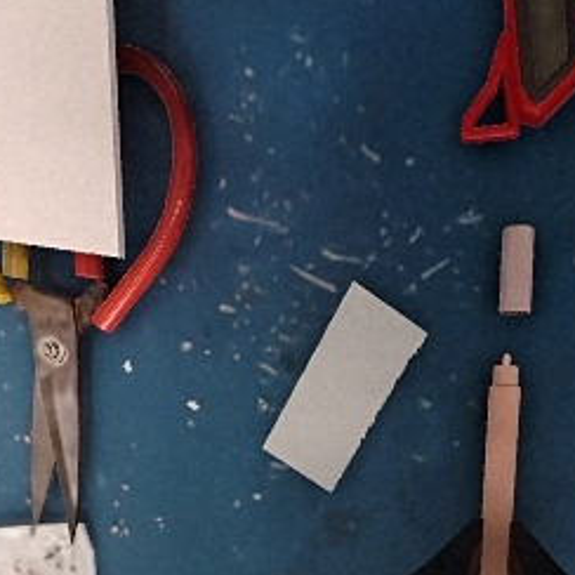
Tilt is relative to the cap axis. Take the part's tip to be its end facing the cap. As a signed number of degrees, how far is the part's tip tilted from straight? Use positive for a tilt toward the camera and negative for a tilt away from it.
-6.5°

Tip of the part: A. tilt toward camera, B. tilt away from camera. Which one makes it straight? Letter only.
A

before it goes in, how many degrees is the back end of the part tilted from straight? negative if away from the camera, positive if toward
+6.5°

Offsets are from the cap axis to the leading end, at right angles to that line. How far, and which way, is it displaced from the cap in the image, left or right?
2.2 mm left

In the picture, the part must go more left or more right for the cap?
More right
